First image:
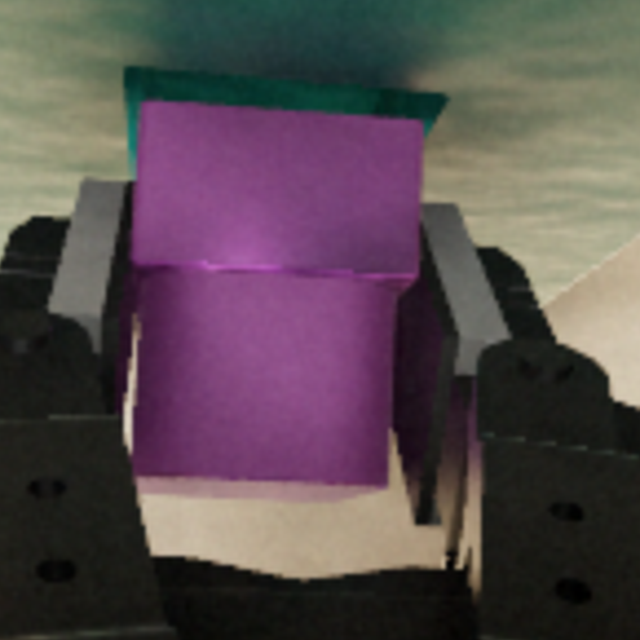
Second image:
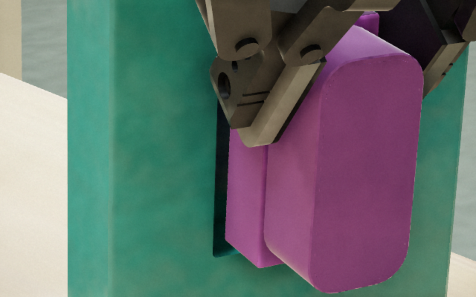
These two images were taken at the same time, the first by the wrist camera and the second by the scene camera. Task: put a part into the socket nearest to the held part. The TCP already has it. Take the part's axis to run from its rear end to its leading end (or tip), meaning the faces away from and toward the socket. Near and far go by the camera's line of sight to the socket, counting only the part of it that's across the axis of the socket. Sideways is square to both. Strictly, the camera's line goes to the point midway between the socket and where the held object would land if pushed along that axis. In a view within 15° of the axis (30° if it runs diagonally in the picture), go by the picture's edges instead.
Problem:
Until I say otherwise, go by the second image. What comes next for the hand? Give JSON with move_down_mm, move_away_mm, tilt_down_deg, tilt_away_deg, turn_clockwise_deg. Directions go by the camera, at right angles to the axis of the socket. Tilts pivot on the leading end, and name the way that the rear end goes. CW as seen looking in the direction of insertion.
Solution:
{"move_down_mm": 2.0, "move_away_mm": 2.0, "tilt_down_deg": -1, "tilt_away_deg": -1, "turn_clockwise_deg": 0}
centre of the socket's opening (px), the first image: (265, 169)
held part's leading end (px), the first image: (263, 183)
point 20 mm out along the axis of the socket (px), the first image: (256, 320)
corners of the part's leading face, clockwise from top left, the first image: (139, 98), (425, 119), (349, 242), (146, 229)
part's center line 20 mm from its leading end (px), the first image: (255, 337)
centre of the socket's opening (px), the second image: (278, 125)
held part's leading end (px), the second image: (282, 118)
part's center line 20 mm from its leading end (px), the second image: (323, 146)
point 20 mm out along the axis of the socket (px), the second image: (318, 151)
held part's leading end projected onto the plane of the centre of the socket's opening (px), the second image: (277, 115)
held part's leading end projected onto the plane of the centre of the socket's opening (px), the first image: (264, 163)
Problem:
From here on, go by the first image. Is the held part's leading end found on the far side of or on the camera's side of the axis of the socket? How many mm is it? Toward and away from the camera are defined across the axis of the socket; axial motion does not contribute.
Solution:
camera's side, 3 mm
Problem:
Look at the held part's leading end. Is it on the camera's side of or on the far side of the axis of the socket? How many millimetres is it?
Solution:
camera's side, 3 mm
